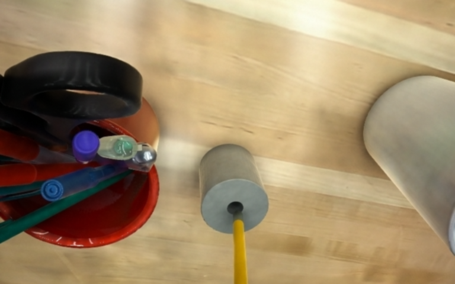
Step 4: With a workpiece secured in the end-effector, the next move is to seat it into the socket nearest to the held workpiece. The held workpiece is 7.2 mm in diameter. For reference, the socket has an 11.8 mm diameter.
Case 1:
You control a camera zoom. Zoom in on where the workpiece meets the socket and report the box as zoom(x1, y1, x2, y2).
zoom(170, 170, 270, 270)
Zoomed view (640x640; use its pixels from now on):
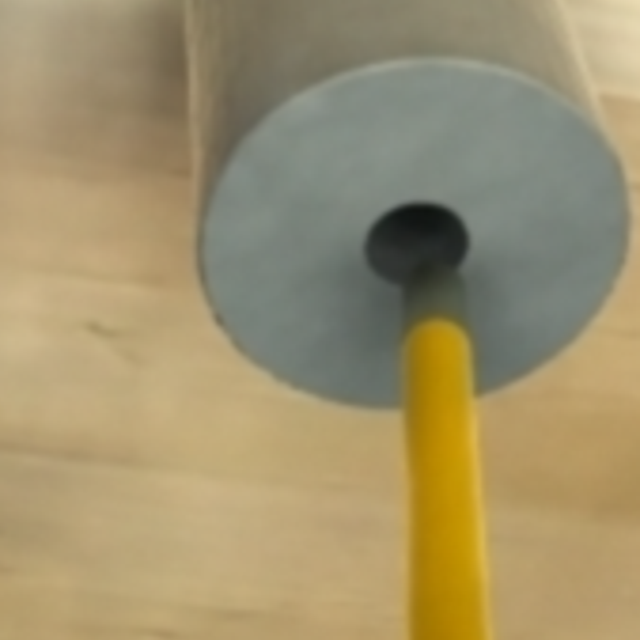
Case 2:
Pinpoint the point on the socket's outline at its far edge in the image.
(425, 285)
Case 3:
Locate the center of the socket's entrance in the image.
(416, 245)
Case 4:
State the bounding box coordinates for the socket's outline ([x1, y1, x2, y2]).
[365, 202, 468, 286]
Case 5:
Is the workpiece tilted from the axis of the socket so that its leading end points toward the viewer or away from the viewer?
away
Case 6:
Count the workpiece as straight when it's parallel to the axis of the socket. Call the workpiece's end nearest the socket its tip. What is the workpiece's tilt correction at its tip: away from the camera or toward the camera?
The tip needs 12° toward the camera.
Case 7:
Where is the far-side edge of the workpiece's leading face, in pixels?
(438, 306)
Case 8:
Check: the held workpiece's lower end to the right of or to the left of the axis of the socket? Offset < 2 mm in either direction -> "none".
none
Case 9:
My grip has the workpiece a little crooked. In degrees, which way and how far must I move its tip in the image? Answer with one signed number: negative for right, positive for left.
4°
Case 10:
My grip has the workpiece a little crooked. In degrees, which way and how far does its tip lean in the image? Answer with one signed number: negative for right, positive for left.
-4°
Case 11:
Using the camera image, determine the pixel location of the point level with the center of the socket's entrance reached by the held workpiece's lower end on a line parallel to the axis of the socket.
(431, 270)
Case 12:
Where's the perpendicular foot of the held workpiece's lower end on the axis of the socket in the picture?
(419, 256)
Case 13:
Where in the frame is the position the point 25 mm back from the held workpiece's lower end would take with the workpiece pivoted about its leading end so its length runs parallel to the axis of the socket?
(465, 439)
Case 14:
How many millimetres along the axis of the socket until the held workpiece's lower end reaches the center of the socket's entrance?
2.0 mm
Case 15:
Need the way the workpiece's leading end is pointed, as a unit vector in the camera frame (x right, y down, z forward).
[0.01, -0.27, 0.96]
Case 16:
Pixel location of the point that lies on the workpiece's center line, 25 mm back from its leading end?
(438, 401)
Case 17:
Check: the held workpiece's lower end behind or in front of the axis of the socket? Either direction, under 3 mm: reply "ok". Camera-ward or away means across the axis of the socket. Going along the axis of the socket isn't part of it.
behind
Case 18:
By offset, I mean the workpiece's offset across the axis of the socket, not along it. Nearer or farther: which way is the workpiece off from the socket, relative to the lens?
Farther
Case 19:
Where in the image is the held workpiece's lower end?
(433, 282)
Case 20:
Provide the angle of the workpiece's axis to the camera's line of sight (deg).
28
